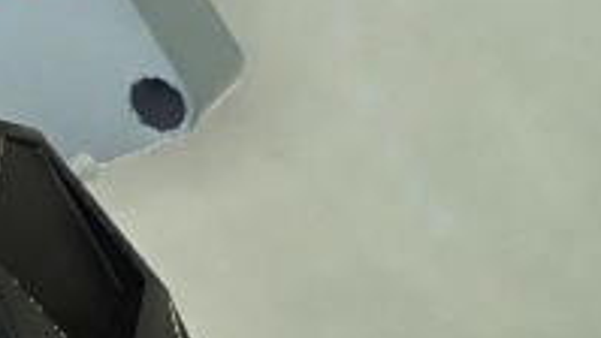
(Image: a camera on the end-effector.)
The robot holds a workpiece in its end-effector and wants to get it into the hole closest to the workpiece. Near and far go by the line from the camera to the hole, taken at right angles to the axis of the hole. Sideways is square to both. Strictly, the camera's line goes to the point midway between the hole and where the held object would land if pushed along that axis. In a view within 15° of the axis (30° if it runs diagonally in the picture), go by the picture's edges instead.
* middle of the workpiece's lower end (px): [85, 167]
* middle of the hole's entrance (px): [156, 104]
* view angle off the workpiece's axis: 34 degrees
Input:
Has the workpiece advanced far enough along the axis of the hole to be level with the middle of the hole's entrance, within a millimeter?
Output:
no
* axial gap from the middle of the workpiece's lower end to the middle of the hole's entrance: 20.6 mm
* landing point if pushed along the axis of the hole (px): [153, 102]
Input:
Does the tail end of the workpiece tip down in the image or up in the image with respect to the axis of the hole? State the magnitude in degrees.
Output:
Unclear from this view: probably between 17 degrees up and 26 degrees down. I'd look again from closer, or from another side.
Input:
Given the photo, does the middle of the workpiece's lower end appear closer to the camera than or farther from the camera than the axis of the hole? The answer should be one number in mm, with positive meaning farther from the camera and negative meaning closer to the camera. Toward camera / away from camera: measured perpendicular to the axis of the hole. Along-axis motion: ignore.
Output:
0.1
